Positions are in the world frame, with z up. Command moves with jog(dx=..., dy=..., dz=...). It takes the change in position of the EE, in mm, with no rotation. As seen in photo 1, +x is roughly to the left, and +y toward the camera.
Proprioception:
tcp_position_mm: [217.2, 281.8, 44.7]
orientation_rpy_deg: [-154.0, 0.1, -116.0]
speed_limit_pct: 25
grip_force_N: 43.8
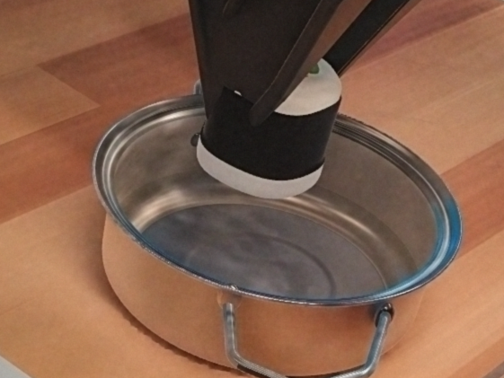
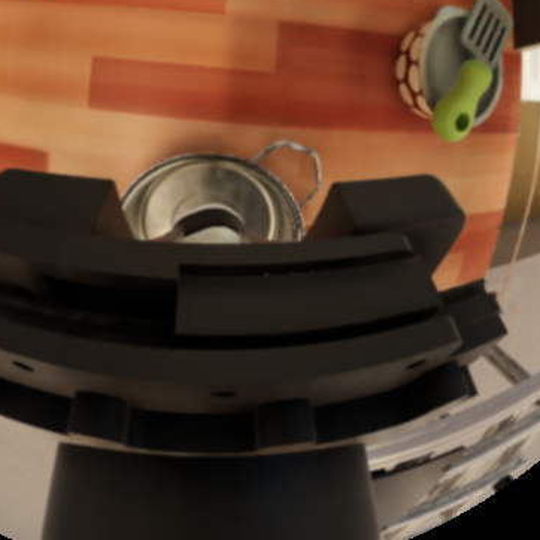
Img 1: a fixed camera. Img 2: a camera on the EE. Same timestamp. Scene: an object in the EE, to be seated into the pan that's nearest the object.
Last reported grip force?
43.8 N

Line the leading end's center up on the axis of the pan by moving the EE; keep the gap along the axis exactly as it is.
jog(dx=-7.7, dy=4.4, dz=0.0)

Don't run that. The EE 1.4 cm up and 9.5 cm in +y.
jog(dx=0.0, dy=95.0, dz=14.0)
